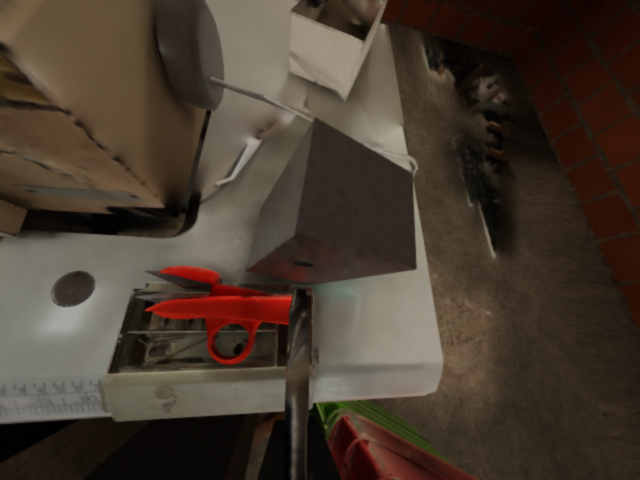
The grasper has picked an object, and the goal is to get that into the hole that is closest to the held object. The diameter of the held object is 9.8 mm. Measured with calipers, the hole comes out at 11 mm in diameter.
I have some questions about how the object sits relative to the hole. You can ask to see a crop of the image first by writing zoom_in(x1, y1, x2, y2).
zoom_in(210, 210, 370, 370)
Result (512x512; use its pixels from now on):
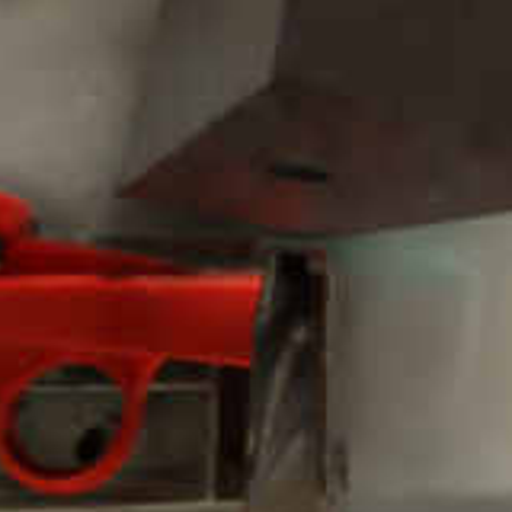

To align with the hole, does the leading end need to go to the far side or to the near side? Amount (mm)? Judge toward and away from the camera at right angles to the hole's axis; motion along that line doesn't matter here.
Can't tell exactly from this view: somewhere between 1.0 mm to the near side and 10.0 mm to the far side. A closer look or another angle would help.

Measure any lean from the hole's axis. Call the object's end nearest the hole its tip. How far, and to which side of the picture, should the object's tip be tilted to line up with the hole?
7° to the right

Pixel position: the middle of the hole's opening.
[298, 173]

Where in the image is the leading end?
[287, 254]

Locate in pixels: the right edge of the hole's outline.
[332, 178]

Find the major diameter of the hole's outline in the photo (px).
67 px

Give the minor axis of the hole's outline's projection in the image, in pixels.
15 px

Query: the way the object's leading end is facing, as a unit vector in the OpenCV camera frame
[-0.01, -0.94, 0.34]

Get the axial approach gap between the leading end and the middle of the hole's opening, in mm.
13.2 mm

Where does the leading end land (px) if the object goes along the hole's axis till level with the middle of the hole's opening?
[300, 171]
